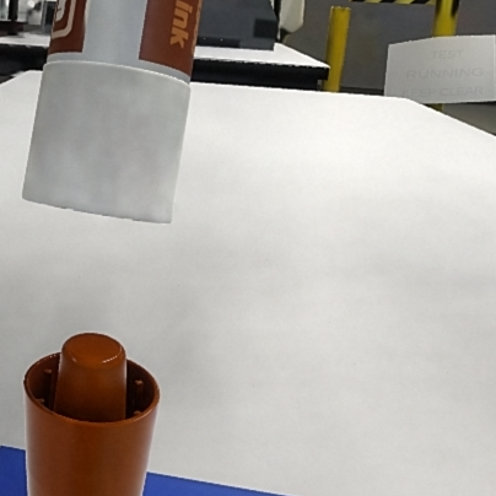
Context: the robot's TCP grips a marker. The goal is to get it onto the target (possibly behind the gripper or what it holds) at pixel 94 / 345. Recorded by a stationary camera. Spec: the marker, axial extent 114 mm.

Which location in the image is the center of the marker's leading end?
(95, 211)
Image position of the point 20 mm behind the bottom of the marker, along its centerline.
(121, 46)
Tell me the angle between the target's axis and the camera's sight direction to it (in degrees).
62.2°
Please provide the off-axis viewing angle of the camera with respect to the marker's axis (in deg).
88.0°
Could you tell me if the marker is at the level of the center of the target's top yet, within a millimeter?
No
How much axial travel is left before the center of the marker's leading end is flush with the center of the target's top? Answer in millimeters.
21.9 mm
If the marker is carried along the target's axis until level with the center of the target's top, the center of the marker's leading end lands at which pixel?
(83, 382)
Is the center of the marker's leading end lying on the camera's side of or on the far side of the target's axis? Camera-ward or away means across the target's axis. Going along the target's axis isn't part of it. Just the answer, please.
Camera's side
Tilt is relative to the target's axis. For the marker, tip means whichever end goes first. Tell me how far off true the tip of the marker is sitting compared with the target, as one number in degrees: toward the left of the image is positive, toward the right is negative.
5.0°
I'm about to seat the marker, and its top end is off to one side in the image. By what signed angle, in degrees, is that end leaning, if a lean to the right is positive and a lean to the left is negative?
5.0°
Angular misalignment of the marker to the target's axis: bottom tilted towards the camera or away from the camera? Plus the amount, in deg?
Towards, 15.5°
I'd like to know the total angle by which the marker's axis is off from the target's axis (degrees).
16.3°
